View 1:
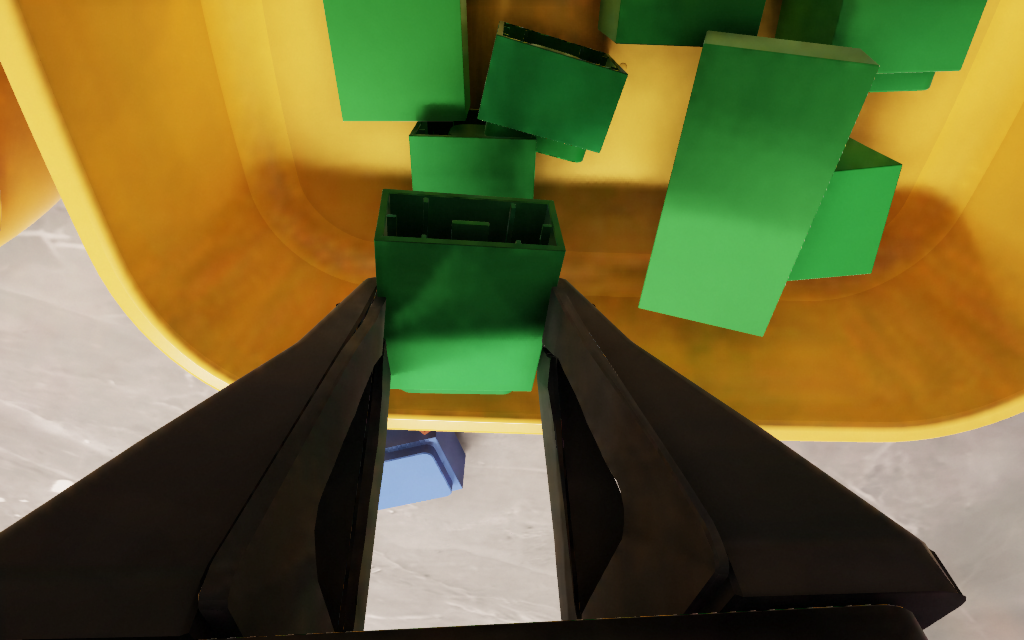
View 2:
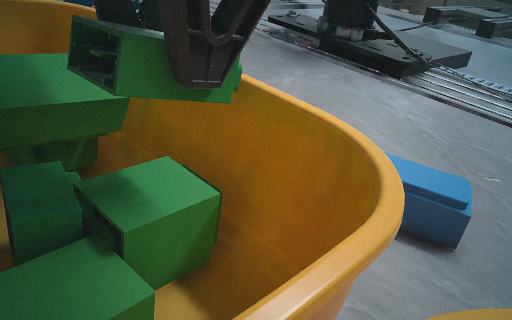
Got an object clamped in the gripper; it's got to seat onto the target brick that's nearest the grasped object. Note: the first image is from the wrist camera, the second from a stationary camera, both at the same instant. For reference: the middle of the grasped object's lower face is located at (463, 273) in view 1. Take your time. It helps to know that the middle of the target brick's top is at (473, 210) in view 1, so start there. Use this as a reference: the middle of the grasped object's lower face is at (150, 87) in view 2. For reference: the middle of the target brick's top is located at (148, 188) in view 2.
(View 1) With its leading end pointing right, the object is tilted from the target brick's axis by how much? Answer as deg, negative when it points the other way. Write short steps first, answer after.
Leading end at (463, 273)
10 mm back along its center line: (464, 306)
If it were straight, that would be at (459, 298)
The difference has a component of 6.0 px right
At about 5.13 px/mm, that's 6.0 / 5.13 = 1.2 mm
Its rear end leans asin(1.2 / 10) = 7° that way, so its leading end points left
So: -7
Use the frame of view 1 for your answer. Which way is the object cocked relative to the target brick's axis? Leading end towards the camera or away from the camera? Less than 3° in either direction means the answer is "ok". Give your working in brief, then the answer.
Leading end at (463, 273)
10 mm back along its center line: (464, 306)
If it were straight, that would be at (459, 298)
The difference has a component of 7.8 px away from the camera
At about 4.35 px/mm, that's 7.8 / 4.35 = 1.8 mm
Its rear end leans asin(1.8 / 10) = 10° that way, so its leading end points towards the camera
So: towards
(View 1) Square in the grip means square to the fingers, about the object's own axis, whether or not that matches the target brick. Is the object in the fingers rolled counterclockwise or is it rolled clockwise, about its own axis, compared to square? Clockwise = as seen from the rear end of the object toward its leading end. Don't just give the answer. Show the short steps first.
Across its leading end, its midline runs from (385, 270) to (537, 277)
Square in the fingers, that would run from (386, 272) to (538, 275)
So it's rolled about 2° clockwise
So: clockwise
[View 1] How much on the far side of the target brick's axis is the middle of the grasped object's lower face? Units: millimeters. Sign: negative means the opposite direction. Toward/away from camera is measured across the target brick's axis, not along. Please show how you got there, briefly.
View 1: leading end at (463, 273), target brick at (473, 210)
View 2: leading end at (150, 87), target brick at (148, 188)
Let g be the gap along the axis, d the offset away from view 1's camera, and s the offset to the right in view 1
s ≈ 0.0 mm
In view 1 it looks 13.2 mm out along the axis: 0.38 g + 0.93 d = 13.2
In view 2 it looks 30.7 mm out along the axis: 0.84 g + 0.24 d + 0.49 s = 30.7
Solving: g = 36.8 mm, d = -0.8 mm
So: -0.8
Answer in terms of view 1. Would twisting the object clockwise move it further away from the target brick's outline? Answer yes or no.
Yes
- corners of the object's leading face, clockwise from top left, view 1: (382, 187), (553, 199), (524, 339), (388, 335)
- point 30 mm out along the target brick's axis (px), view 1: (465, 261)
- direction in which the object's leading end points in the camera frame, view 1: [-0.08, -0.70, 0.71]
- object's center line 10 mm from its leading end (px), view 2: (155, 54)
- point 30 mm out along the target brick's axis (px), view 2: (151, 107)
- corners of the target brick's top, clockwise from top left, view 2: (71, 183), (167, 155), (221, 193), (123, 233)
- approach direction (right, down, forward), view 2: [-0.15, 0.87, 0.47]
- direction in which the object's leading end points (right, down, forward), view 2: [-0.22, 0.94, 0.28]
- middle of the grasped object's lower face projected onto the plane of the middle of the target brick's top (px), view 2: (146, 188)
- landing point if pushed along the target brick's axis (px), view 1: (473, 208)
